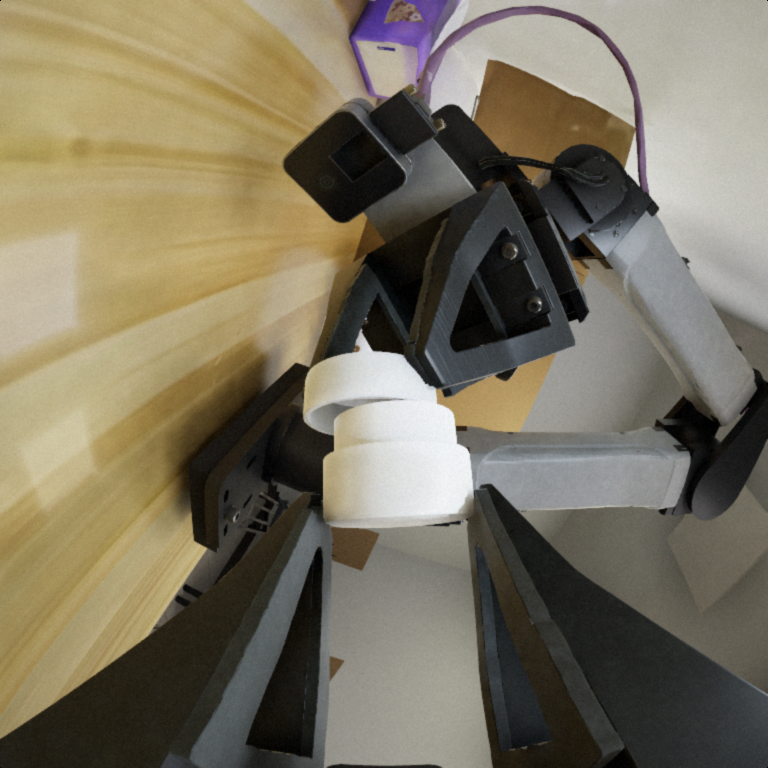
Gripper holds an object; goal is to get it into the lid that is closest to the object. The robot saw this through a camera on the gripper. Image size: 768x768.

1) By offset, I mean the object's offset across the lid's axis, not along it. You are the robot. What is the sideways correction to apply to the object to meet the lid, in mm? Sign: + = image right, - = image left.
-5.8 mm
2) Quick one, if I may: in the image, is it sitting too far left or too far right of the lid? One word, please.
right
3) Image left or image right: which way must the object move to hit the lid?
Image left
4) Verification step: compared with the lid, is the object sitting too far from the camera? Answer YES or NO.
NO
